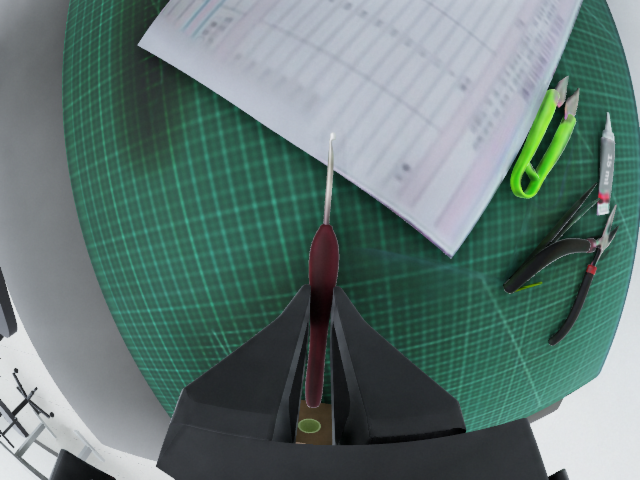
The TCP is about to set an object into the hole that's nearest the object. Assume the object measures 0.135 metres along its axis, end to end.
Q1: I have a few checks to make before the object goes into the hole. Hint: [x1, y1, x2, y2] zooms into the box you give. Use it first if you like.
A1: [280, 340, 410, 470]
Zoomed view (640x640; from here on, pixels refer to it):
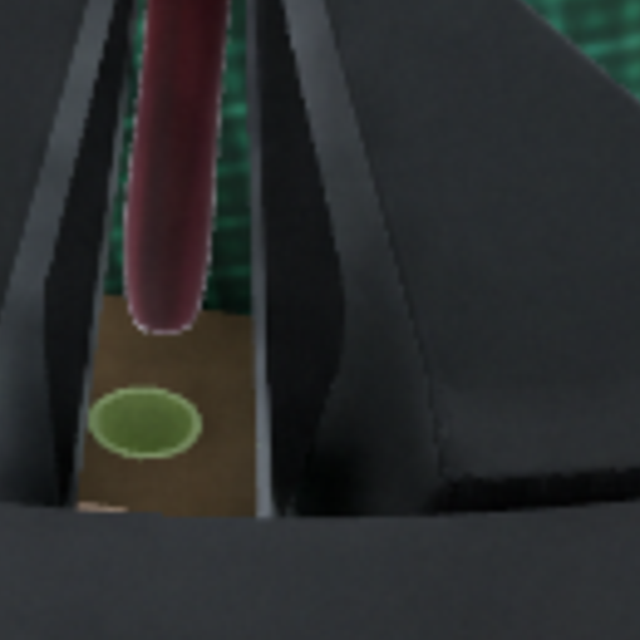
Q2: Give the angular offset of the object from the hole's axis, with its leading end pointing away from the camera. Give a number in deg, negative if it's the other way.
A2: 0
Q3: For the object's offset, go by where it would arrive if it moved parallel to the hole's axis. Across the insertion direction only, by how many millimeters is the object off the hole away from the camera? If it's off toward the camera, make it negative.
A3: -6.9 mm
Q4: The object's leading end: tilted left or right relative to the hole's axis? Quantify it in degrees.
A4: 1° left
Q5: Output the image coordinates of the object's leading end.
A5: [162, 323]
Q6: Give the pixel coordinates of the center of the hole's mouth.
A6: [144, 422]
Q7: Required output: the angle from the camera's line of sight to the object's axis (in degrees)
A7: 40
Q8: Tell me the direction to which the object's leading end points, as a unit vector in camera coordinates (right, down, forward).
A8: [-0.06, 0.96, 0.26]
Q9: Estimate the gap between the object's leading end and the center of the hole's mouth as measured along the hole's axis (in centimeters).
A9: 2.93
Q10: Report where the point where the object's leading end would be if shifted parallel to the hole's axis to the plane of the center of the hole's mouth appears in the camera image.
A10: [154, 464]
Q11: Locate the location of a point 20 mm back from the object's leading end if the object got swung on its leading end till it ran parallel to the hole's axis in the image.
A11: [168, 203]
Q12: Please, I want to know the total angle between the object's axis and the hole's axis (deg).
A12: 1
